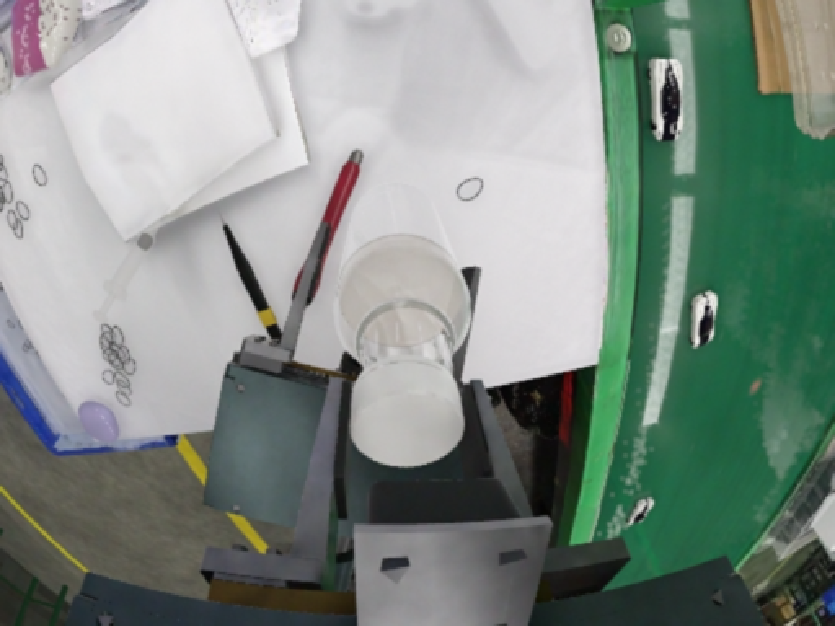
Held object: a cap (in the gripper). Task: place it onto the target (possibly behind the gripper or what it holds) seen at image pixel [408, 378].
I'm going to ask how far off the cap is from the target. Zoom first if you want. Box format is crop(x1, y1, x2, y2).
crop(320, 310, 490, 480)
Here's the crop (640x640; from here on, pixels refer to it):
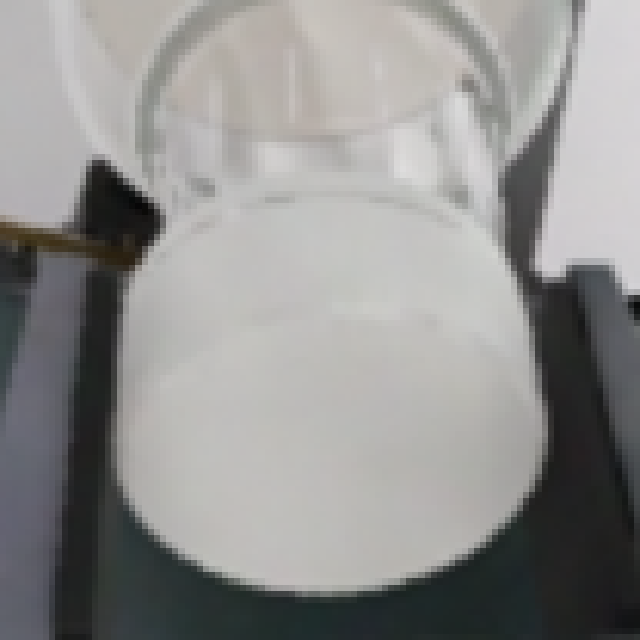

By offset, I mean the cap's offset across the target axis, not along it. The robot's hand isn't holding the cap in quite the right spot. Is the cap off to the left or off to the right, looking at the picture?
It's off to the left.

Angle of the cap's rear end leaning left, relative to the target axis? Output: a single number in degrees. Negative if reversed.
1

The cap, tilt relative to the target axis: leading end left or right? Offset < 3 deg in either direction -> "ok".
ok

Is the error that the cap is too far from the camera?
Yes

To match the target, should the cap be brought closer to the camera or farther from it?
Closer

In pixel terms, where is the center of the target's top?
[335, 259]

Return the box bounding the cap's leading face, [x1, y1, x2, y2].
[122, 167, 520, 461]

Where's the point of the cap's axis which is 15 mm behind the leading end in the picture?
[329, 439]

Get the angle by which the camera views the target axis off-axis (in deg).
39 deg

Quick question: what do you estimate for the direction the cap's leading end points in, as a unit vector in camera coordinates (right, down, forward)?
[-0.06, -0.52, 0.85]

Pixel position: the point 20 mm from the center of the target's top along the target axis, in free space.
[349, 403]

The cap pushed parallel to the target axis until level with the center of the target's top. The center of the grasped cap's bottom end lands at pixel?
[320, 304]
